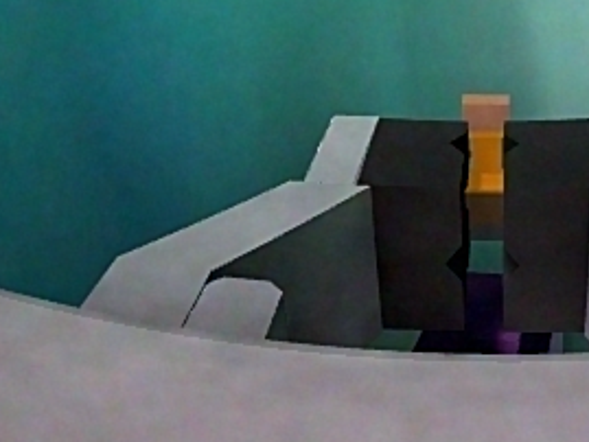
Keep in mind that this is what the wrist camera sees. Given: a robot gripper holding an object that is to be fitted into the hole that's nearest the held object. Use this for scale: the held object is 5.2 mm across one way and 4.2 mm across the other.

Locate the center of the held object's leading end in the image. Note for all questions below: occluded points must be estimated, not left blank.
x=486, y=229
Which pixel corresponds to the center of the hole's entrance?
x=491, y=351
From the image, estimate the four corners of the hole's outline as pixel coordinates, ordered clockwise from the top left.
x=469, y=338, x=520, y=341, x=514, y=364, x=461, y=360
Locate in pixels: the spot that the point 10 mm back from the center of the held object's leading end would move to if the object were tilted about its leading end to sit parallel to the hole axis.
x=484, y=150
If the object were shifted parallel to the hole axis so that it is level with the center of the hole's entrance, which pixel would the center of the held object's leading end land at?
x=489, y=325
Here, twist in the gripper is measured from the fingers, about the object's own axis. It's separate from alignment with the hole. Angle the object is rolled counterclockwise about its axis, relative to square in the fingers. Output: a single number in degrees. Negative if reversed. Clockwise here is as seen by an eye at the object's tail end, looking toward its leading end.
0
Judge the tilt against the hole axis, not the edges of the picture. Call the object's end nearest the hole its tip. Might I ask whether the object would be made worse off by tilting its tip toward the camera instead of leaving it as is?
No
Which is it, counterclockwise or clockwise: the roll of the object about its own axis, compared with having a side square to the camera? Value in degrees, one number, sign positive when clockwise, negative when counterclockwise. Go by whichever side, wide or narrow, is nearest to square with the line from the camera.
2
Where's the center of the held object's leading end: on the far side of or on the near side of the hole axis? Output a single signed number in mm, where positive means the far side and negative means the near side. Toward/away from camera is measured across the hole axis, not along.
5.9
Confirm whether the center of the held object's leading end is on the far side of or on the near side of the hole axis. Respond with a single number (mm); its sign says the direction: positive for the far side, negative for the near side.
5.9
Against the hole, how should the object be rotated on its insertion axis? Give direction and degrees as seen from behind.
Clockwise 8°
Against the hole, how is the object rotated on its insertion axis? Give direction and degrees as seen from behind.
Anticlockwise 8°
